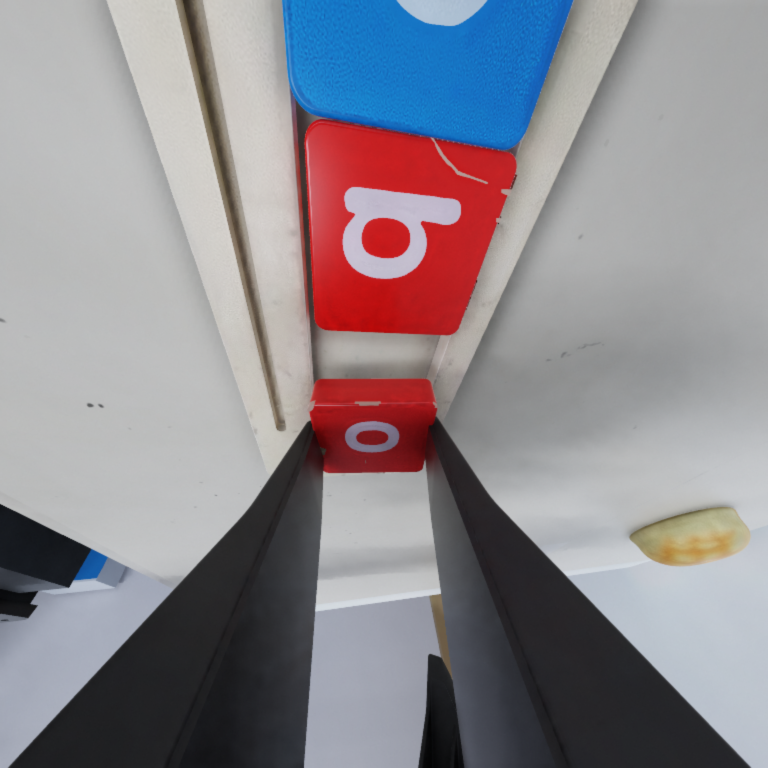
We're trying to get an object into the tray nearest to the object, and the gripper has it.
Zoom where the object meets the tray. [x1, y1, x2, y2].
[230, 190, 520, 480]
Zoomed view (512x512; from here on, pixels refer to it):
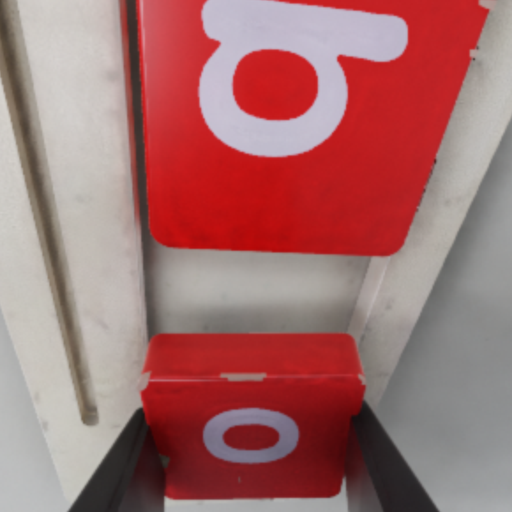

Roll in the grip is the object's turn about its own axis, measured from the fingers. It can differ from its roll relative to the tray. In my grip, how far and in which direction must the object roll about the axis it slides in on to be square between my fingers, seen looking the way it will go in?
3.4° counterclockwise

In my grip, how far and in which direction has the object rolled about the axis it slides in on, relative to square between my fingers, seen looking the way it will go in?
3.4° clockwise

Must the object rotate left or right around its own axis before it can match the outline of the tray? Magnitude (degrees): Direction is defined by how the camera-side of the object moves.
5.8° right

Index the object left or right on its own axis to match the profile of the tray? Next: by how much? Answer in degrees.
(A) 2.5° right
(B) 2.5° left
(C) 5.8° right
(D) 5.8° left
C

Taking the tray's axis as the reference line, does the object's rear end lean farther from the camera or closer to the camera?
Closer

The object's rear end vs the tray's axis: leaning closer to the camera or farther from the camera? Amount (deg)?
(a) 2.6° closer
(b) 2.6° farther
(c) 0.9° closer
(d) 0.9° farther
a

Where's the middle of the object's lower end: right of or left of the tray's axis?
Right

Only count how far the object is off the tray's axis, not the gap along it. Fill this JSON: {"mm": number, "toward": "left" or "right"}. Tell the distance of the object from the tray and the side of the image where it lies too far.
{"mm": 1, "toward": "right"}

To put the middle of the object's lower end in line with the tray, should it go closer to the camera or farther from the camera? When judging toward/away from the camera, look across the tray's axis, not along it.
Farther

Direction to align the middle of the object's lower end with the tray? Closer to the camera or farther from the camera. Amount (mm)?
2 mm farther

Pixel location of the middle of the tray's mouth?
(247, 395)

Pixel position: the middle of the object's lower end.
(252, 402)

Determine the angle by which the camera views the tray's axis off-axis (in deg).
51.0

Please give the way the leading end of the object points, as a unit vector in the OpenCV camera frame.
[-0.04, -0.67, 0.74]

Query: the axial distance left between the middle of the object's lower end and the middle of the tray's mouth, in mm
3

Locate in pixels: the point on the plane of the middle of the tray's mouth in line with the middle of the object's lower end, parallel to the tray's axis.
(250, 389)

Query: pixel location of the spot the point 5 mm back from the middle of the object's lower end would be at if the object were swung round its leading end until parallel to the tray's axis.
(255, 426)

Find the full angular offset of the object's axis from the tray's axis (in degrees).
5.7
